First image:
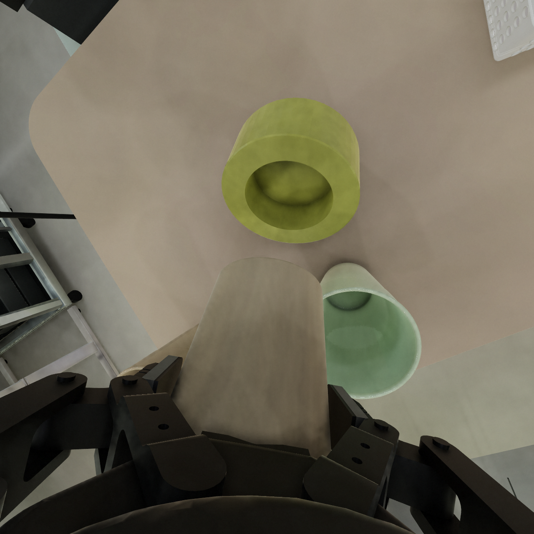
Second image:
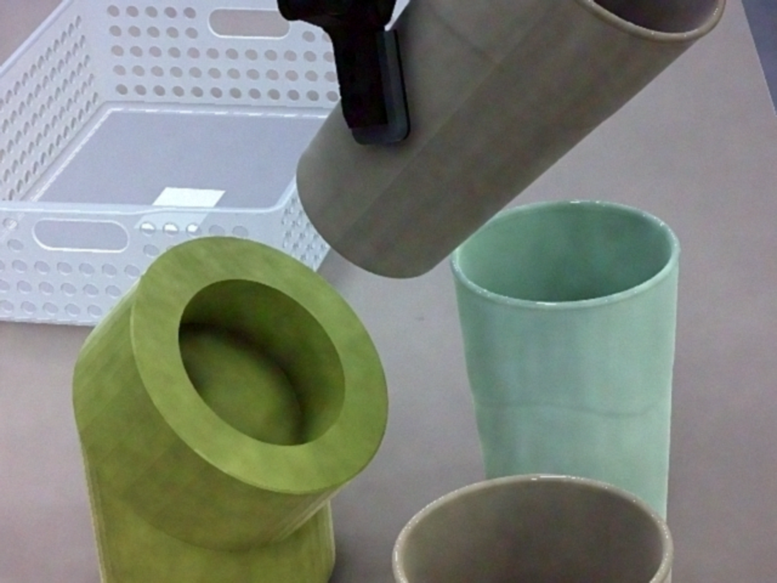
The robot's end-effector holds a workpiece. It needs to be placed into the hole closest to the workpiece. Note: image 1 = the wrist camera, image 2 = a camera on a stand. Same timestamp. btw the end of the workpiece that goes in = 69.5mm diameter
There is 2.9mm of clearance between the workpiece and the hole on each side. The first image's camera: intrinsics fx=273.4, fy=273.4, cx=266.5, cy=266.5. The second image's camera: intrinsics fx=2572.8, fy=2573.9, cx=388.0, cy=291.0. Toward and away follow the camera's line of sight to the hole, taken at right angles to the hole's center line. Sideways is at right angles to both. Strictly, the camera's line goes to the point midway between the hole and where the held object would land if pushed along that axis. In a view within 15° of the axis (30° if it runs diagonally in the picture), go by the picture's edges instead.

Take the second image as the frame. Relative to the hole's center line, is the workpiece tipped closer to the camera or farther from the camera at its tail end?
farther
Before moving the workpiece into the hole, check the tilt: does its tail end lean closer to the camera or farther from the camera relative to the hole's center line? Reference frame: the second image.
farther
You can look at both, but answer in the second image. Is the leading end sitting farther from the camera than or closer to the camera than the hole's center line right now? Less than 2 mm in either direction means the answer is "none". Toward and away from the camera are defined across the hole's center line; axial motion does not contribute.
farther
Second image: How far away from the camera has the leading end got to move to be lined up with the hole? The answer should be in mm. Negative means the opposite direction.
-3.7
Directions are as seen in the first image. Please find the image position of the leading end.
[269, 288]
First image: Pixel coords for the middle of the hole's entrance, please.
[288, 199]
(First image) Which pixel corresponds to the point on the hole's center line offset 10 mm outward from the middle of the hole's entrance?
[286, 208]
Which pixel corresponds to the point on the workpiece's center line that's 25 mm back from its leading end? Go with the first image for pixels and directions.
[263, 325]
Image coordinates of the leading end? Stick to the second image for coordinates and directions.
[370, 207]
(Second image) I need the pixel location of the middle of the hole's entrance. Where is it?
[263, 361]
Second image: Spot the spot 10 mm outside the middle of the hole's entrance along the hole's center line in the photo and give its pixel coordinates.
[275, 348]
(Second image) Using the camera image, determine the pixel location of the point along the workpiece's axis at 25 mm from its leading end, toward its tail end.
[405, 168]
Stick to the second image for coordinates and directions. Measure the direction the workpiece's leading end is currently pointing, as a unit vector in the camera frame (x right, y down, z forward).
[-0.52, 0.55, 0.66]
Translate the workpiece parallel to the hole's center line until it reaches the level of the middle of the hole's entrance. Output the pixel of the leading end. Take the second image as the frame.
[246, 335]
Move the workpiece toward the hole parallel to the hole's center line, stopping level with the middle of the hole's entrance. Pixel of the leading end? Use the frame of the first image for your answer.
[289, 188]
